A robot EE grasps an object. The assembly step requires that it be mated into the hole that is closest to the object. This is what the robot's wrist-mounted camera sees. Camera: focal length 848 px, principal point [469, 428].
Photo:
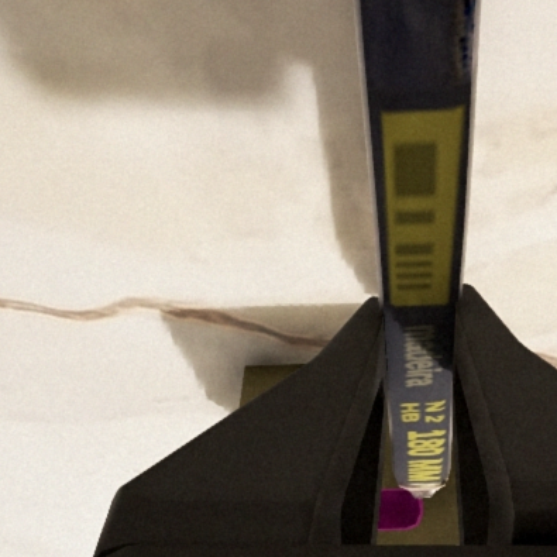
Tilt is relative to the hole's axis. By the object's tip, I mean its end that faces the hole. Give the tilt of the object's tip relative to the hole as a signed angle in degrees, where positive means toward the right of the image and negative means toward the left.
-4°
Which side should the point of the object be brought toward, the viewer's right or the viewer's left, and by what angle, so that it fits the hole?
The viewer's right, 4°
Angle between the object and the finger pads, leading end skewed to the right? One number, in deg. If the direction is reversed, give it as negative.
0
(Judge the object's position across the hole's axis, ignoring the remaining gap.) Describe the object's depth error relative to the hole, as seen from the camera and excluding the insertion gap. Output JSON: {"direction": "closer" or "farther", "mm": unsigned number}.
{"direction": "closer", "mm": 2.5}
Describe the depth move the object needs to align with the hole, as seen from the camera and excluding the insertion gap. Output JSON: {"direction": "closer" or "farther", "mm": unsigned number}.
{"direction": "farther", "mm": 2.5}
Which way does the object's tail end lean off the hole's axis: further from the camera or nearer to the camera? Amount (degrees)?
4° nearer
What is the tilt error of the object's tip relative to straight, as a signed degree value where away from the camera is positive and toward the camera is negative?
+4°
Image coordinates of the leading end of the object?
[422, 495]
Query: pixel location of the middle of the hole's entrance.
[388, 509]
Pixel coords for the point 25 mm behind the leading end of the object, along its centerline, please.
[422, 453]
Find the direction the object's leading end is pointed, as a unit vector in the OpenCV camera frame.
[-0.05, 0.45, 0.89]
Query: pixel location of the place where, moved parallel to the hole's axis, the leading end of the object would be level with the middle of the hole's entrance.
[425, 508]
